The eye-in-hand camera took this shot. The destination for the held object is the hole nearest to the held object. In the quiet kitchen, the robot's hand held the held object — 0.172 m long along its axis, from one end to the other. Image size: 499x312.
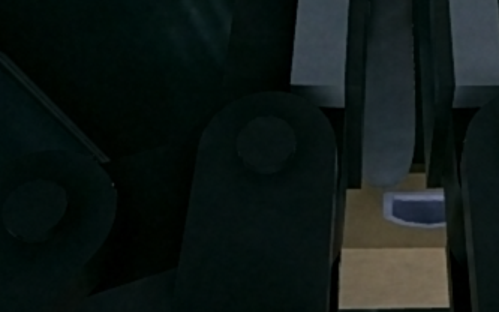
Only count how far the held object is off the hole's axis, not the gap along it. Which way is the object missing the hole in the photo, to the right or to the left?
It's missing it to the left.
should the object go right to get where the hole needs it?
yes
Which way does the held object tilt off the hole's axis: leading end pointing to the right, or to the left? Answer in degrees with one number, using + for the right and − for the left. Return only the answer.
1.0
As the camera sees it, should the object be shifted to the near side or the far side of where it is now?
the near side
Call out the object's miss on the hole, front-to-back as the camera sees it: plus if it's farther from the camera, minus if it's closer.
+2.8 mm
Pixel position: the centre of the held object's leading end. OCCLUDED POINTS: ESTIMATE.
[383, 184]
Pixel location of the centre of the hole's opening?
[427, 209]
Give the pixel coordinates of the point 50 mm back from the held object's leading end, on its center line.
[390, 56]
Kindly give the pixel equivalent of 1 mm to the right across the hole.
4.8
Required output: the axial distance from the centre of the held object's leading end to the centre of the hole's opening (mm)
3.6 mm
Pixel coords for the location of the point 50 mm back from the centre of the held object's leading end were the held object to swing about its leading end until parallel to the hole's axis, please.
[395, 59]
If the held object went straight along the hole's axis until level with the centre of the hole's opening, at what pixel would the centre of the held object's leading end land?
[383, 191]
